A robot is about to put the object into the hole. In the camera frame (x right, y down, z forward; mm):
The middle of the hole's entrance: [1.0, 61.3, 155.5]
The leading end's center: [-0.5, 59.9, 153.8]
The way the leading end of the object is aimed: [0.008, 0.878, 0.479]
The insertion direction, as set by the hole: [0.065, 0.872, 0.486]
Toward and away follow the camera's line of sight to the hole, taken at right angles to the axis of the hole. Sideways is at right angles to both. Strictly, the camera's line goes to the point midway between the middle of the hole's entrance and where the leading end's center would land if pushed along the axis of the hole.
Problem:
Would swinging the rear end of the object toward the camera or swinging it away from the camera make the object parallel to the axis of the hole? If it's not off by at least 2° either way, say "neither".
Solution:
neither
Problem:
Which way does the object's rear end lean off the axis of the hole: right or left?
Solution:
Right
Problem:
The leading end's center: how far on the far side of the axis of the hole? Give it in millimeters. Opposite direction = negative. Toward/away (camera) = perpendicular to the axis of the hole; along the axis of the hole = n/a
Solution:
-0.8
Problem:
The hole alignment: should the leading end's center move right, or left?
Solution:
Right
